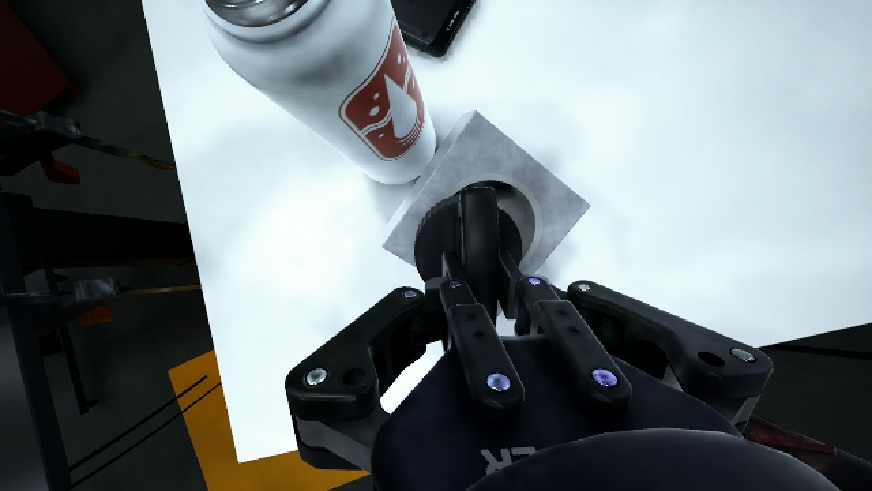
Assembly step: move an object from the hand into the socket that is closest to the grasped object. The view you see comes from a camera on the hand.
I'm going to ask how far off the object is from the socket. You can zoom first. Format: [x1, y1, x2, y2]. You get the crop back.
[330, 100, 620, 390]
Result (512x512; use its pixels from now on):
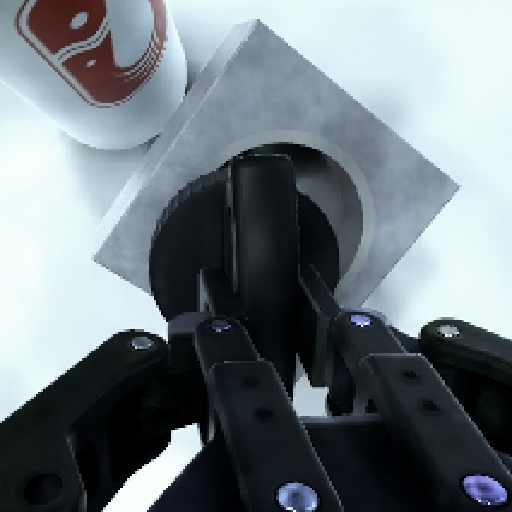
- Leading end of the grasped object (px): (237, 251)
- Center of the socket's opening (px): (276, 233)
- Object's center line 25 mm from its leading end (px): (246, 275)
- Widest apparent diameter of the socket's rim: 182 px
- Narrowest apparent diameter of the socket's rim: 165 px
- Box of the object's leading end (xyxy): [151, 165, 322, 328]
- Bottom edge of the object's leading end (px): (234, 328)
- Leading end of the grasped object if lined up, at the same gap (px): (279, 236)
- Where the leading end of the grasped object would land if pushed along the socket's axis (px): (235, 248)
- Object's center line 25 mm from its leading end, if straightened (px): (251, 274)
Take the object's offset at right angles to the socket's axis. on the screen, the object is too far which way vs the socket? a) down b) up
a
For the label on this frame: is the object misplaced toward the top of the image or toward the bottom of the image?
Bottom
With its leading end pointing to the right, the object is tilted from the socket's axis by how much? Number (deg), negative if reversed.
+4.0
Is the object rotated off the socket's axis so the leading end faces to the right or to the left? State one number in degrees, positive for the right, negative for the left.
+4.0
